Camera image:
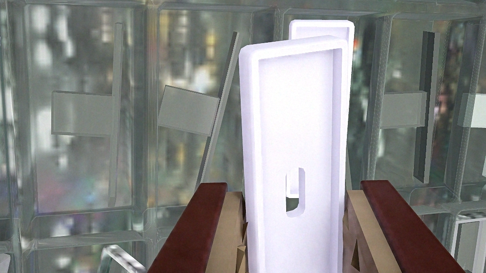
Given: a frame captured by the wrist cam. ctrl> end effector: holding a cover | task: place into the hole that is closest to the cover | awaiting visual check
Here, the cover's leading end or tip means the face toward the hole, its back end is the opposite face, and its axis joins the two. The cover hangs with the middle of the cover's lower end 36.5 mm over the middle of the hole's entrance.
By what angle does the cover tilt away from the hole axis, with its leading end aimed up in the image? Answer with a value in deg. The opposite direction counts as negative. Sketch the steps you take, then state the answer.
Leading end at [289, 187]
10 mm back along its center line: [333, 225]
If it were straight, that would be at [326, 220]
The difference has a component of 6.4 px down in the image
At about 8.85 px/mm, that's 6.4 / 8.85 = 0.7 mm
Its back end leans asin(0.7 / 10) = 4° that way, so its leading end points up in the image
=> 4
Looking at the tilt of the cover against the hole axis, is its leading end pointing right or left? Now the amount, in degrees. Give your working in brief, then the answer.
Leading end at [289, 187]
10 mm back along its center line: [333, 225]
If it were straight, that would be at [326, 220]
The difference has a component of 8.2 px right
At about 8.76 px/mm, that's 8.2 / 8.76 = 0.9 mm
Its back end leans asin(0.9 / 10) = 5° that way, so its leading end points left
=> 5 degrees left
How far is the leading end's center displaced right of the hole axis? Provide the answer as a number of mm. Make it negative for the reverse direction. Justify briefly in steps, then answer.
Leading end at [289, 187], hole at [215, 119]
Gap along the axis ≈ 36.5 mm
Pushed straight in, it lands at [212, 120]
Its miss has a component of 2.6 px left
Scale that way ≈ 5.29 px/mm
Offset = 2.6 / 5.29 = 0.5 mm
=> -0.5
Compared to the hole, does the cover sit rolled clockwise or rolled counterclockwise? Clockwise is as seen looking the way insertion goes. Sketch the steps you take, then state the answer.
Across its leading end, its midline runs from [243, 198] to [331, 177]
Matched to the hole, that would run from [243, 192] to [331, 183]
So it's rolled about 7° counterclockwise
=> Counterclockwise
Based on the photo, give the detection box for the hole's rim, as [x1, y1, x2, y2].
[156, 1, 275, 228]
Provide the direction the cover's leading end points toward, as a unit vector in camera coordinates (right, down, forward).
[-0.39, -0.31, 0.87]
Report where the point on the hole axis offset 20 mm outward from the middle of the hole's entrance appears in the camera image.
[249, 149]
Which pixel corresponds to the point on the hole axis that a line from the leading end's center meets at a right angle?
[293, 186]
